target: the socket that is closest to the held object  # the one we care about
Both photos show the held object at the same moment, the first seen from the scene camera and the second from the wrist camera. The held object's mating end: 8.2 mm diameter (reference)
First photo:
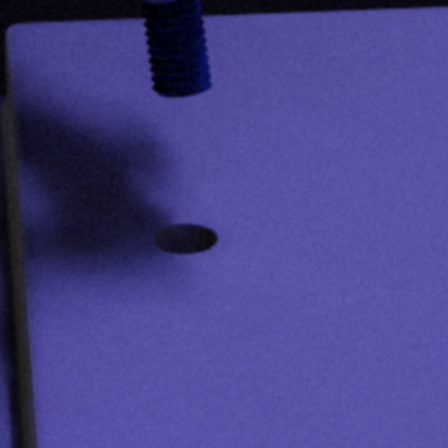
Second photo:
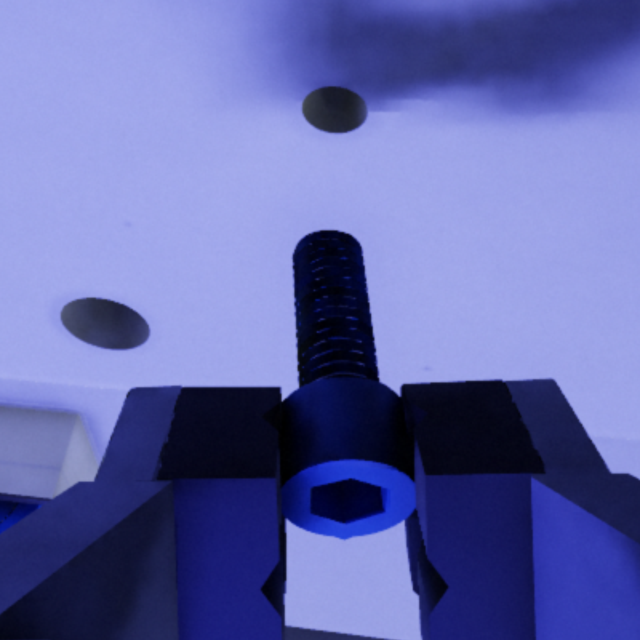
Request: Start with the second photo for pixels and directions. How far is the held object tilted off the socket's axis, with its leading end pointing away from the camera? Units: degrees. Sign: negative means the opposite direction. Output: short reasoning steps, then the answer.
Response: If it were straight, the held object would be seen about 55° from end-on
It's seen about 49° from end-on
Its back end leans 55 - 49 = 6° nearer to the camera, so its leading end points further from the camera
Final answer: +6
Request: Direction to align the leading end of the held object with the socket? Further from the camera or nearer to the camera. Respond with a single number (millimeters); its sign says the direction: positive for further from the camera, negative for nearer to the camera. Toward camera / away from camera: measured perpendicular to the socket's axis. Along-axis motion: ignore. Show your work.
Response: The second photo: leading end at [327, 250], socket at [334, 111]
The first photo: leading end at [182, 88], socket at [184, 238]
Let g be the gap along the axis, d the offset away from the second photo's camera, and s the offset to the right in the second photo
s ≈ 0.6 mm
In the second photo it looks 16.2 mm out along the axis: 0.72 g + 0.7 d = 16.2
In the first photo it looks 0.0 mm across the axis (right is positive): 1.0 d + 0.01 s = 0.0
Solving: g = 22.5 mm, d = 0.0 mm
Final answer: 0.0
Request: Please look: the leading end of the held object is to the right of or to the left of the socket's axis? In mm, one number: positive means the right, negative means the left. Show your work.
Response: Leading end at [327, 250], socket at [334, 111]
Gap along the axis ≈ 22.6 mm
Pushed straight in, it lands at [338, 111]
Its miss has a component of 4.4 px to the right
Scale that way ≈ 7.22 px/mm
Offset = 4.4 / 7.22 = 0.6 mm
Final answer: +0.6
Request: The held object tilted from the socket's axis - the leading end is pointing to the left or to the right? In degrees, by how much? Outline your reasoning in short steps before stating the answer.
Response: Leading end at [327, 250]
20 mm back along its center line: [339, 414]
If it were straight, that would be at [312, 424]
The difference has a component of 25.8 px to the right
At about 10.25 px/mm, that's 25.8 / 10.25 = 2.5 mm
Its back end leans asin(2.5 / 20) = 7° that way, so its leading end points to the left
Final answer: 7 deg left
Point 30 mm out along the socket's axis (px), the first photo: [181, 41]
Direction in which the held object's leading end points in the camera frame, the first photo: [0.11, 0.93, 0.34]
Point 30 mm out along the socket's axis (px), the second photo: [317, 307]
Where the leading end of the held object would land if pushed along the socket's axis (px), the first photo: [184, 236]
